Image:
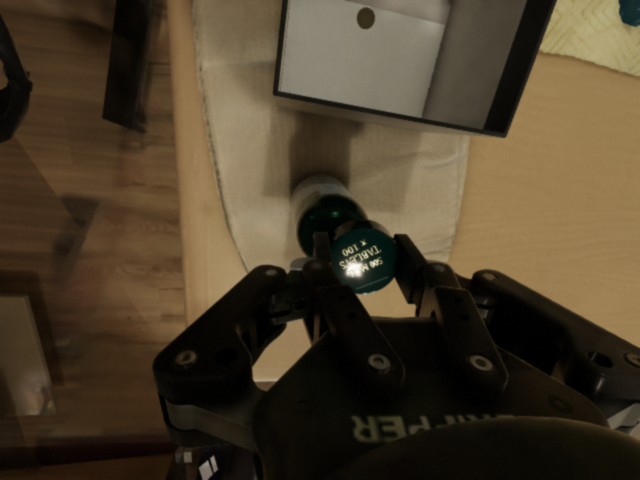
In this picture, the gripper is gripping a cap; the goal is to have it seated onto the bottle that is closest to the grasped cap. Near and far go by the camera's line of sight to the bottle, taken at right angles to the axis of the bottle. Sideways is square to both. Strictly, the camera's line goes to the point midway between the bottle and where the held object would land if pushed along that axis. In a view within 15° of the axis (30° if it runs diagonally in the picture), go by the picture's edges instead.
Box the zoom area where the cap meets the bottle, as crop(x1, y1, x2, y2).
crop(260, 180, 410, 330)
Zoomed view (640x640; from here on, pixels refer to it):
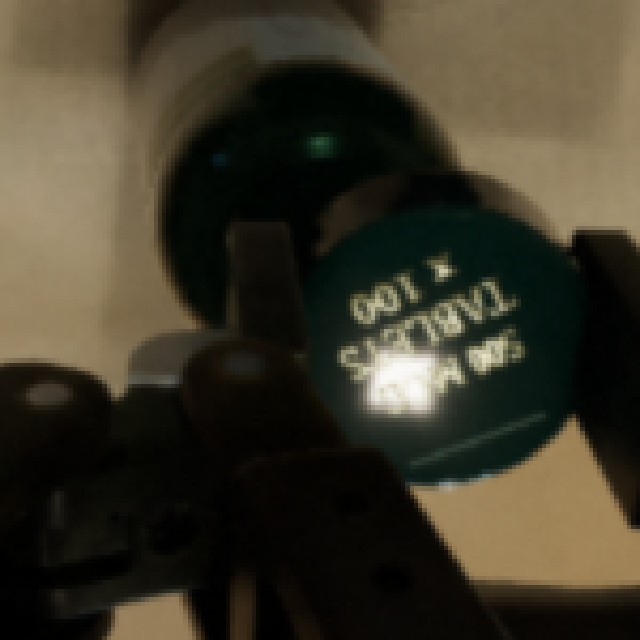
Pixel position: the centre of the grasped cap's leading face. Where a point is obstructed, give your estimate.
[425, 307]
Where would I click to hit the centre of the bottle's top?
[342, 287]
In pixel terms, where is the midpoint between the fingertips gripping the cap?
[421, 290]
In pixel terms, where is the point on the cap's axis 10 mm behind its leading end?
[435, 342]
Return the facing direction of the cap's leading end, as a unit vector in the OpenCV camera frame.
[0.00, -0.40, 0.91]
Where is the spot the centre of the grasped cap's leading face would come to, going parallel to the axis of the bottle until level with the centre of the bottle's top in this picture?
[412, 284]
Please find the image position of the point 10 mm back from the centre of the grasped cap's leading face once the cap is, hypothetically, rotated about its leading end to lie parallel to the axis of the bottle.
[444, 339]
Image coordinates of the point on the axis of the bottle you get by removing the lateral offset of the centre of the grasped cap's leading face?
[353, 309]
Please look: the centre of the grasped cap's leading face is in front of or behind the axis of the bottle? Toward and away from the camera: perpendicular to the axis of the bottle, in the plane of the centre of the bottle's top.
behind
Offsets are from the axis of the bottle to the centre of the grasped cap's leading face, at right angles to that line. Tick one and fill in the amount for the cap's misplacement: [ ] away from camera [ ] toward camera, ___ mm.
Away from camera, 5 mm
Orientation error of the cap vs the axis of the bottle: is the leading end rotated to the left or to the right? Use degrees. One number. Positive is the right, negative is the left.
7.0
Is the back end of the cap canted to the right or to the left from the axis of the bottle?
left
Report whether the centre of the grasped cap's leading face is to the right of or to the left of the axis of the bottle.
right
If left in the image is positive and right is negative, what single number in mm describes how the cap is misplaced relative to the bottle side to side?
-9 mm
